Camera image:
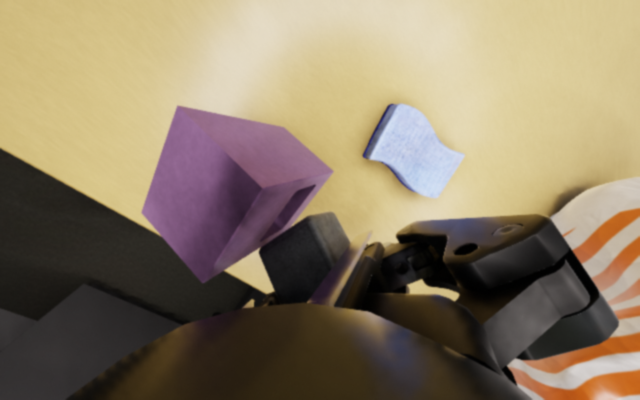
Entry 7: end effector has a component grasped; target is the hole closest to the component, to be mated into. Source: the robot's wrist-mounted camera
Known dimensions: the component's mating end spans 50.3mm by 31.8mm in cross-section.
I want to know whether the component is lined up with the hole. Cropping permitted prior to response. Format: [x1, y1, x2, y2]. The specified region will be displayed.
[210, 120, 390, 300]
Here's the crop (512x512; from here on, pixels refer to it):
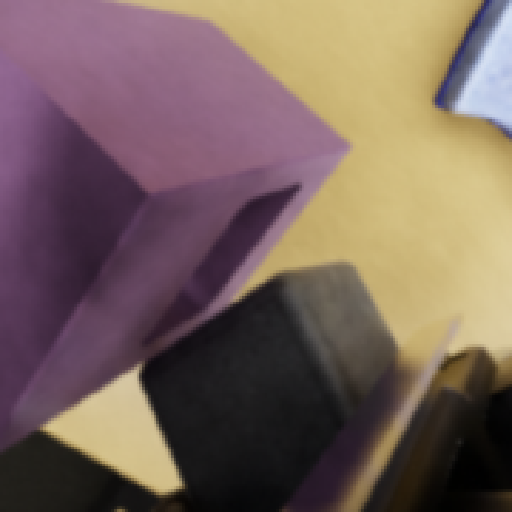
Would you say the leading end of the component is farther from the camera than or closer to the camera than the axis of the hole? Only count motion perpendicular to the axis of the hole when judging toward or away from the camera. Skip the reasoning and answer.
Closer
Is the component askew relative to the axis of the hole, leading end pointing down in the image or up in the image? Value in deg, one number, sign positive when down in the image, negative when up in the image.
-19.2
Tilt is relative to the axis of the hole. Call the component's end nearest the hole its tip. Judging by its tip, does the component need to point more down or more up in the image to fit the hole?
down
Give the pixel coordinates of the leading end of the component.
(241, 308)
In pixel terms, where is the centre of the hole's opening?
(223, 263)
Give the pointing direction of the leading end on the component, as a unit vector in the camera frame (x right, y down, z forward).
[-0.46, -0.86, 0.21]
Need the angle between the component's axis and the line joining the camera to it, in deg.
81.6
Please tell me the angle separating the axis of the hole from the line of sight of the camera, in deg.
77.1
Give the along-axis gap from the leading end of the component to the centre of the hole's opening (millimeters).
13.8
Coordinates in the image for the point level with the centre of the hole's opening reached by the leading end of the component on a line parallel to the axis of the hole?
(200, 268)
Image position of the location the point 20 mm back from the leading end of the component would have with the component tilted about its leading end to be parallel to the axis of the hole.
(303, 369)
